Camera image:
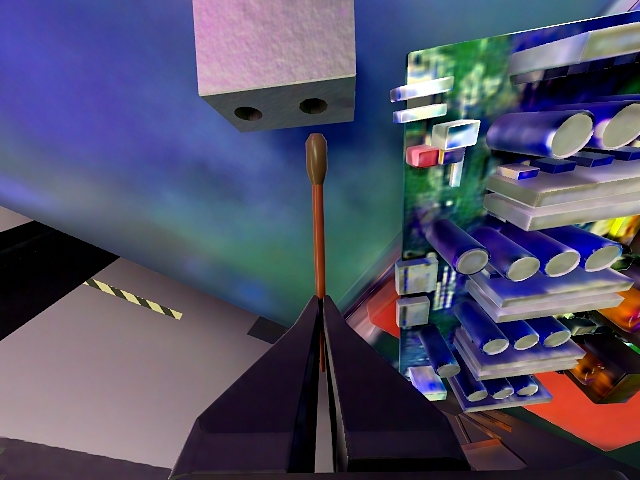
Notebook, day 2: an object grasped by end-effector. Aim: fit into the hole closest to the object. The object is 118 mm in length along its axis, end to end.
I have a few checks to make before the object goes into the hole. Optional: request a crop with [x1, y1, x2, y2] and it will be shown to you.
[210, 70, 390, 250]
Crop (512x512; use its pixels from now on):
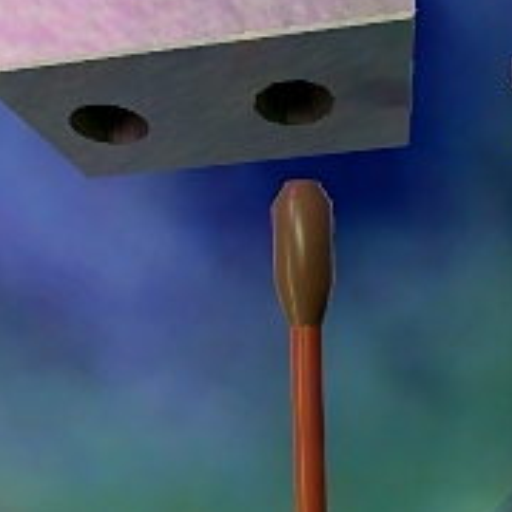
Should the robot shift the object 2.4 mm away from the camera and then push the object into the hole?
No. Swing the object's tail end 11.7° towards the camera, pivoting on its leading end. Then make that move, and slide it straight in.
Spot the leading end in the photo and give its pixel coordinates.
(301, 183)
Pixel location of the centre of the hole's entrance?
(294, 104)
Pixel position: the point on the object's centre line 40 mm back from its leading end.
(309, 454)
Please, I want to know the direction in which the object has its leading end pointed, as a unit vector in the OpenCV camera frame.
[-0.03, -0.97, -0.25]
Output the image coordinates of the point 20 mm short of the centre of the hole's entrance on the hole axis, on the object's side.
(299, 242)
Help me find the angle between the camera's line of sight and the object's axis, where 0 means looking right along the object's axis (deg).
79.0°
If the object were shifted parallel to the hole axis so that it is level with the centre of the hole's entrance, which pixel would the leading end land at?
(297, 95)
